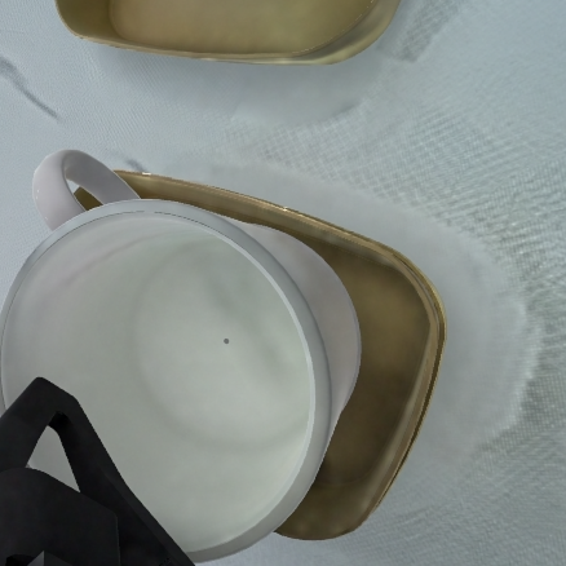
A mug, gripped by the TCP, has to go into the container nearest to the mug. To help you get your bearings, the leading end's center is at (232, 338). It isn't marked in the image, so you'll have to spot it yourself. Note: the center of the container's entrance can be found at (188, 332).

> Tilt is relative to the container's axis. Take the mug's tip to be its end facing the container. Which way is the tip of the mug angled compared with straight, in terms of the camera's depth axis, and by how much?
Away from the camera, 12°

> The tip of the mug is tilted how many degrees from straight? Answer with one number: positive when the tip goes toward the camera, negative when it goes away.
-12°
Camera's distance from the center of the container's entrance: 25.5 cm

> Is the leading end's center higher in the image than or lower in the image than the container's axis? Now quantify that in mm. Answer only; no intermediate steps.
Lower, 5.7 mm

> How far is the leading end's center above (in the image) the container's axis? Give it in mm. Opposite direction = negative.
-5.7
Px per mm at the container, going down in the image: 2.4

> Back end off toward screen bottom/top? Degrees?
Toward screen bottom, 2°

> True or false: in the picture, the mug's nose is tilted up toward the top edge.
True
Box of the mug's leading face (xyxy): [126, 222, 361, 457]

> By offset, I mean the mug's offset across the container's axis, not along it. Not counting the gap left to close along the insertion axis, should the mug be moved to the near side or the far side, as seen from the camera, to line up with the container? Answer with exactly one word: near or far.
far

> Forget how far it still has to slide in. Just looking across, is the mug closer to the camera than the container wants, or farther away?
closer
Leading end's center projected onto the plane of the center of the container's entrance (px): (249, 334)
